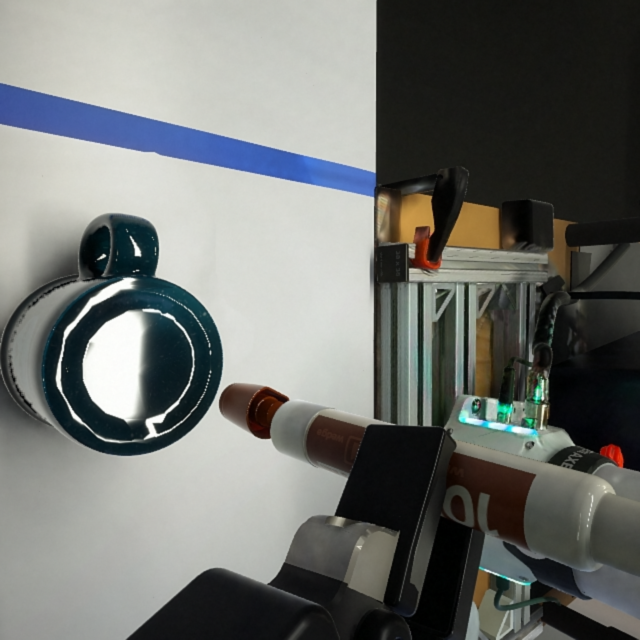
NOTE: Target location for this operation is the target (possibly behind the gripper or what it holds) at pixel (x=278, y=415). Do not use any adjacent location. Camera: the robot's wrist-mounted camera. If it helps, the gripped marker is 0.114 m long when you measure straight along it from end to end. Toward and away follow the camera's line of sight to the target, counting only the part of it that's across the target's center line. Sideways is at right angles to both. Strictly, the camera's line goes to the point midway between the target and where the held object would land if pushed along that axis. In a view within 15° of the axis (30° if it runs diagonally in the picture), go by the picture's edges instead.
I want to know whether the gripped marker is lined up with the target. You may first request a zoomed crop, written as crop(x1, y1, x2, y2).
crop(220, 360, 350, 490)
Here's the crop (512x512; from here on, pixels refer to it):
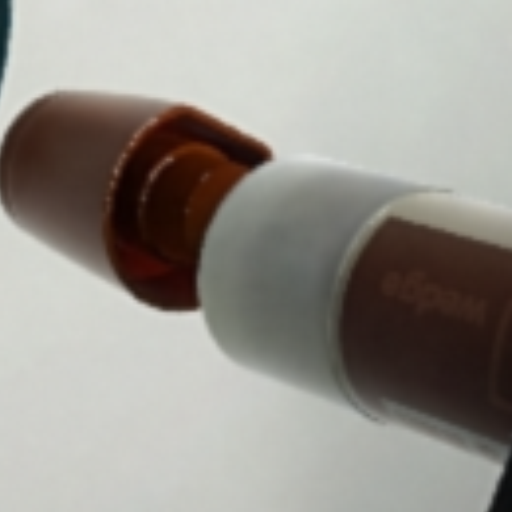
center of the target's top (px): (228, 217)
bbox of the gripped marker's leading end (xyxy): [196, 153, 370, 373]
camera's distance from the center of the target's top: 17.6 cm
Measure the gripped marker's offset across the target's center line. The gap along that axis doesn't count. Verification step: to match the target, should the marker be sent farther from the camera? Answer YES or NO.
YES
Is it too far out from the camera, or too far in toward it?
Too far in toward the camera, 2 mm.
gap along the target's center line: 11 mm
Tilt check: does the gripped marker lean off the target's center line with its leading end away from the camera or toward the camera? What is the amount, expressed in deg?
toward, 1°
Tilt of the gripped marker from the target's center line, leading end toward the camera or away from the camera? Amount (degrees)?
toward, 1°
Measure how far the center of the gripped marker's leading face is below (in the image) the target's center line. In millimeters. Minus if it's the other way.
2
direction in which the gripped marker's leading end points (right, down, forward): [-0.65, -0.04, 0.76]
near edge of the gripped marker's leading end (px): (203, 237)
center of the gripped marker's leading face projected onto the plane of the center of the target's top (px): (205, 236)
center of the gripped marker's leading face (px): (286, 263)
